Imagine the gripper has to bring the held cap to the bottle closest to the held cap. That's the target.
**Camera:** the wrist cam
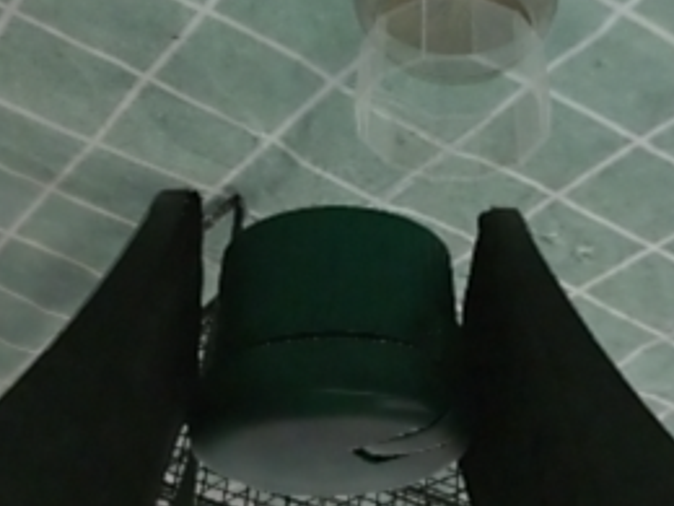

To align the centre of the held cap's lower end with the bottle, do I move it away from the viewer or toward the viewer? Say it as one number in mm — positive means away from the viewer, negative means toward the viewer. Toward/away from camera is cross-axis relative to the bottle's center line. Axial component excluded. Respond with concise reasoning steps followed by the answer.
Leading end at (337, 264), bottle at (453, 122)
Gap along the axis ≈ 21.4 mm
Pushed straight on, it lands at (349, 142)
Its miss has a component of 25.9 px away from the viewer
Scale that way ≈ 3.97 px/mm
Offset = 25.9 / 3.97 = 6.5 mm
=> -6.5

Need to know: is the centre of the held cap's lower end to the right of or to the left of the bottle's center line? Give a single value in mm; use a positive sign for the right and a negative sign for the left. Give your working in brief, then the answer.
Leading end at (337, 264), bottle at (453, 122)
Gap along the axis ≈ 21.4 mm
Pushed straight on, it lands at (349, 142)
Its miss has a component of 102.1 px to the left
Scale that way ≈ 6.23 px/mm
Offset = 102.1 / 6.23 = 16.4 mm
=> -16.4

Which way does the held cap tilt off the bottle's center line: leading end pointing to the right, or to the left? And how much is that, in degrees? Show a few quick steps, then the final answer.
Leading end at (337, 264)
20 mm back along its center line: (334, 416)
If it were straight, that would be at (321, 412)
The difference has a component of 12.4 px to the right
At about 7.84 px/mm, that's 12.4 / 7.84 = 1.6 mm
Its rear end leans asin(1.6 / 20) = 5° that way, so its leading end points to the left
=> 5 degrees left

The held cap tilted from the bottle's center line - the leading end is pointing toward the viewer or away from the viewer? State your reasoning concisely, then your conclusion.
Leading end at (337, 264)
20 mm back along its center line: (334, 416)
If it were straight, that would be at (321, 412)
The difference has a component of 4.7 px away from the viewer
At about 3.55 px/mm, that's 4.7 / 3.55 = 1.3 mm
Its rear end leans asin(1.3 / 20) = 4° that way, so its leading end points toward the viewer
=> toward

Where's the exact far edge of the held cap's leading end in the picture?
(338, 316)

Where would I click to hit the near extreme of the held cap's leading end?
(335, 203)

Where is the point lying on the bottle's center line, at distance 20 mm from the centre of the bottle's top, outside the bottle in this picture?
(453, 237)
